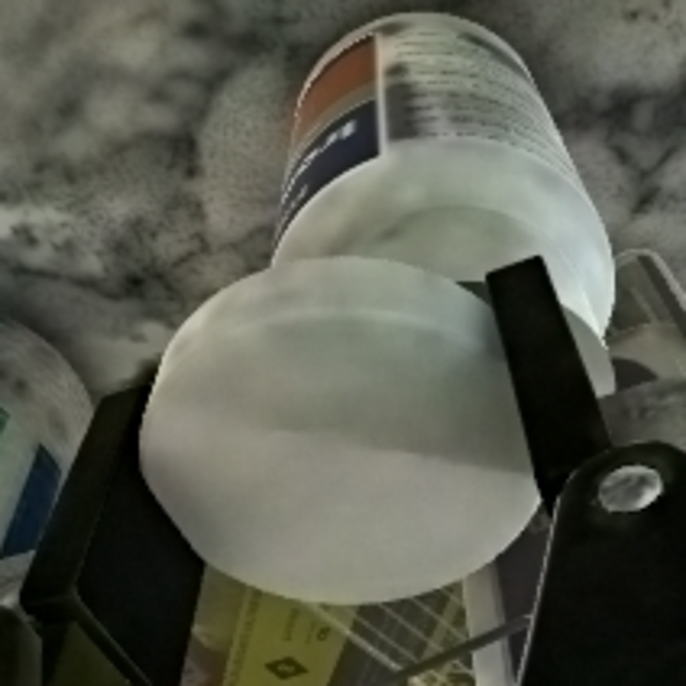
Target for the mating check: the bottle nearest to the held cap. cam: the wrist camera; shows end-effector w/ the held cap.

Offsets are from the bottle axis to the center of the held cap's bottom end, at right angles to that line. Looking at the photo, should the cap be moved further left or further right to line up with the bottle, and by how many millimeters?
Further right, 14 mm
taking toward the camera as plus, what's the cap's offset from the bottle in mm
+3 mm
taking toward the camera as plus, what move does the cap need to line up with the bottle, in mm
-3 mm
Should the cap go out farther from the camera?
Yes
